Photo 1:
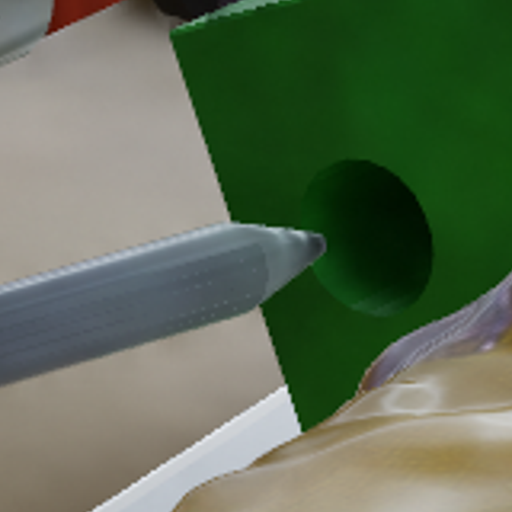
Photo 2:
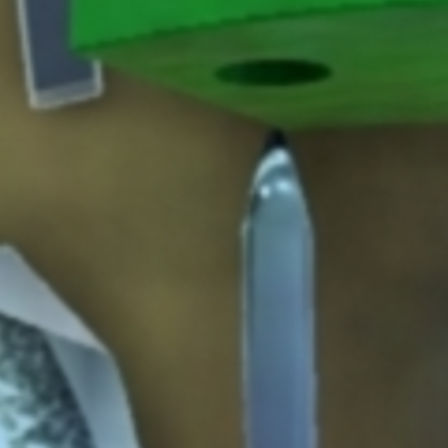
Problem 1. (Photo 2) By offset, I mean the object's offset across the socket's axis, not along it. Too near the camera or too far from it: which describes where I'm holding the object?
Too near the camera.
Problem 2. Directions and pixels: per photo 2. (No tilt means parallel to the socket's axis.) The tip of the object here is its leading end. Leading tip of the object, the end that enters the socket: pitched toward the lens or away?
Away
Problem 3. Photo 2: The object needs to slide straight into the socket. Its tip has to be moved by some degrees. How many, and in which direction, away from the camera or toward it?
6 degrees, toward the camera.
